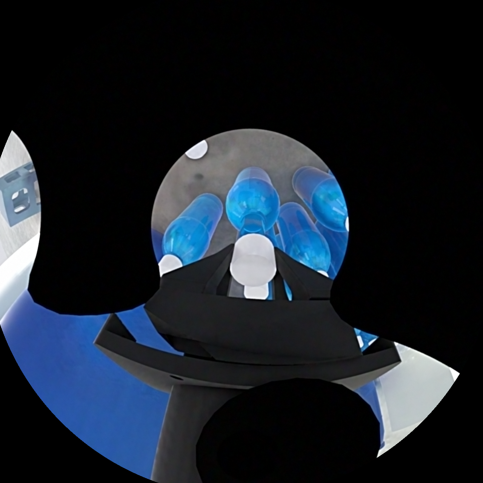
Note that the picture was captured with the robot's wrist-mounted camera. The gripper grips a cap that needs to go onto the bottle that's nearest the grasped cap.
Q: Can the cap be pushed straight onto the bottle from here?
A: Not yet. Move the cap 1.6 mm left and 6.4 mm away from the camera. Then guide it straight on.
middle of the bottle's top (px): [252, 233]
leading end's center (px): [253, 251]
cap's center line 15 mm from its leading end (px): [253, 263]
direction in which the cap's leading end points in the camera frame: [0.08, -0.52, 0.85]
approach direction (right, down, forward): [0.07, -0.51, 0.86]
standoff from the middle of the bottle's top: 40.6 mm
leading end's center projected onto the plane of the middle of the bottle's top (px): [254, 227]
